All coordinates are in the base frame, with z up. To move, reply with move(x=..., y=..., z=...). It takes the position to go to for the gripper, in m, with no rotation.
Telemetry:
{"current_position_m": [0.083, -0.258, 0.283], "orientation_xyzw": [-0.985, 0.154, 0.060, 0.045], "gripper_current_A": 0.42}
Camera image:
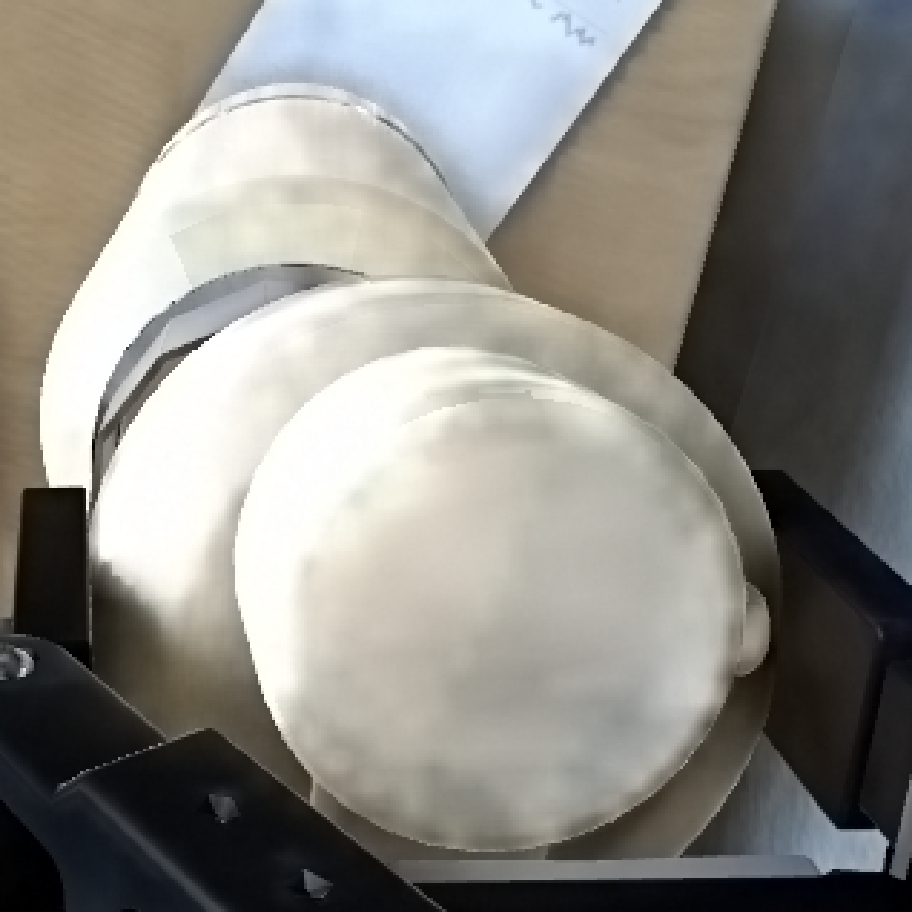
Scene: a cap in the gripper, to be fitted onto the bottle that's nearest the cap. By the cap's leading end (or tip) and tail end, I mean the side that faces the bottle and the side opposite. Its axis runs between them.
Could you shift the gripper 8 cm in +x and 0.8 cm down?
move(x=0.163, y=-0.258, z=0.275)

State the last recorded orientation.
[-0.985, 0.154, 0.060, 0.045]
